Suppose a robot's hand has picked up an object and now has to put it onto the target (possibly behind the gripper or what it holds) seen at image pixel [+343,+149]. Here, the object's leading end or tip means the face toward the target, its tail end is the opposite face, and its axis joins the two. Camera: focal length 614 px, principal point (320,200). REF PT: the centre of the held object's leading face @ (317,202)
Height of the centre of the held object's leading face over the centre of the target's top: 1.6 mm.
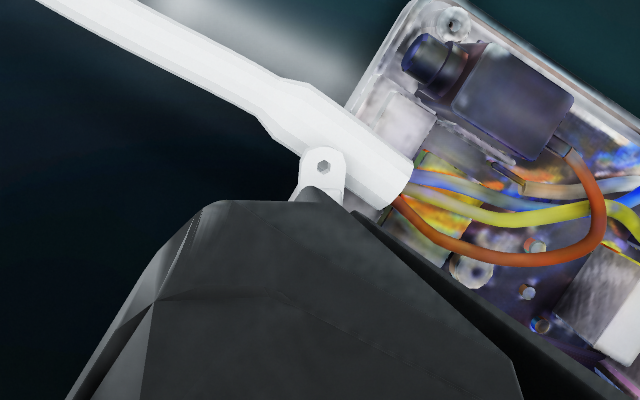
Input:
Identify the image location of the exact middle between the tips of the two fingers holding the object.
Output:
(317,228)
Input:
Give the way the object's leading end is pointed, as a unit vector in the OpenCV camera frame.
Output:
[-0.15, -0.22, 0.97]
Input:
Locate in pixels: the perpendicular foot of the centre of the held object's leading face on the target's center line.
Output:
(344,150)
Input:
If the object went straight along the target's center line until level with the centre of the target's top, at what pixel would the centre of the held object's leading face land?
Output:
(316,200)
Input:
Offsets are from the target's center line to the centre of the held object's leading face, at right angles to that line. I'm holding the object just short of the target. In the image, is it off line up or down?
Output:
down
